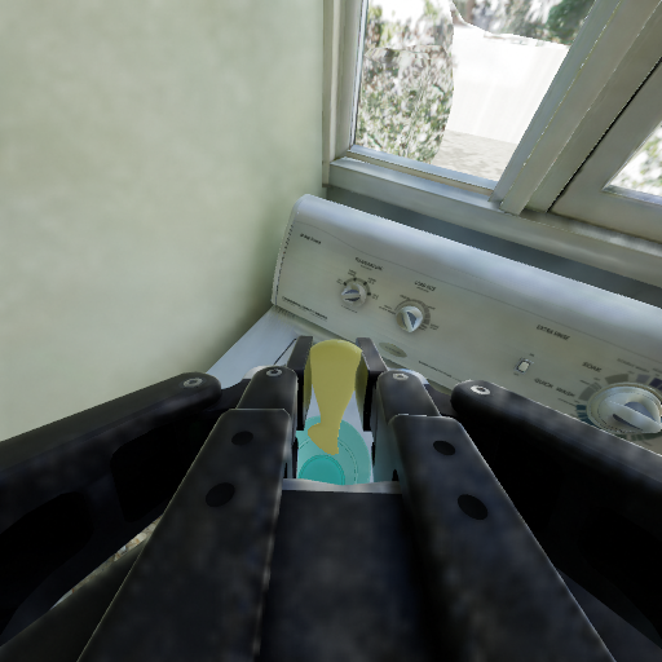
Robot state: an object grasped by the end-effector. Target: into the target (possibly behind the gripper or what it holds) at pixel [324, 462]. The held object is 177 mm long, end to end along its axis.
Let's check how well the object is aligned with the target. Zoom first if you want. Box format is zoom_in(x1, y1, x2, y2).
zoom_in(240, 330, 460, 550)
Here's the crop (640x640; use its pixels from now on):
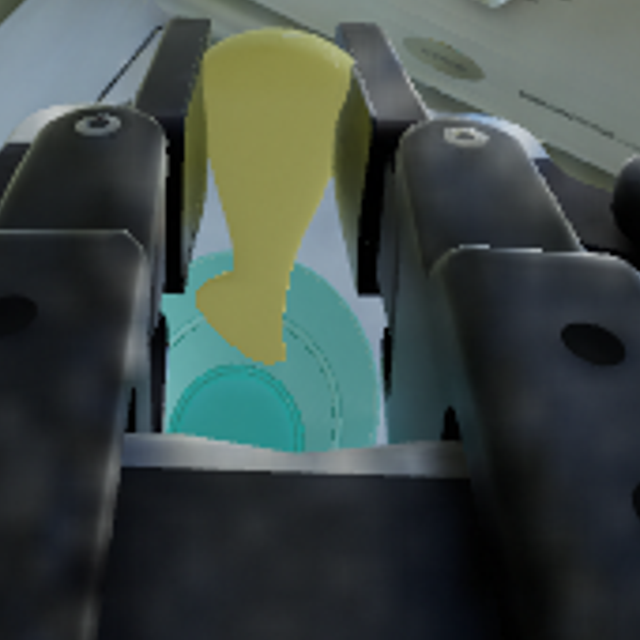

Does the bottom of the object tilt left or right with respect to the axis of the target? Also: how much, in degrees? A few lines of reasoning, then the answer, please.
Bottom at [266, 362]
50 mm back along its center line: [272, 320]
If it were straight, that would be at [275, 321]
The difference has a component of 3.5 px left
At about 3.87 px/mm, that's 3.5 / 3.87 = 0.9 mm
Its top leans asin(0.9 / 50) = 1° that way, so its bottom points right
Final answer: 1° right

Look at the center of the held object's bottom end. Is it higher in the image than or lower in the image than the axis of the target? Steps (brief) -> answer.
Bottom at [266, 362], target at [243, 386]
Gap along the axis ≈ 5.3 mm
Pushed straight in, it lands at [265, 366]
Its miss has a component of 19.9 px toward the top of the picture
Scale that way ≈ 3.5 px/mm
Offset = 19.9 / 3.5 = 5.7 mm
Final answer: Higher

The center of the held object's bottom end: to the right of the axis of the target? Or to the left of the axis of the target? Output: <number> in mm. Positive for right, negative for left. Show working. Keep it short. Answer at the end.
Bottom at [266, 362], target at [243, 386]
Gap along the axis ≈ 5.3 mm
Pushed straight in, it lands at [265, 366]
Its miss has a component of 22.0 px right
Scale that way ≈ 3.16 px/mm
Offset = 22.0 / 3.16 = 7.0 mm
Final answer: 7.0

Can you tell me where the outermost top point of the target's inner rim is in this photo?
[245, 252]

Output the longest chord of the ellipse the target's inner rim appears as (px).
299

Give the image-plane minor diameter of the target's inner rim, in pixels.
265

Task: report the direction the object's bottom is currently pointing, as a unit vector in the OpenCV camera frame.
[-0.03, 0.61, 0.79]
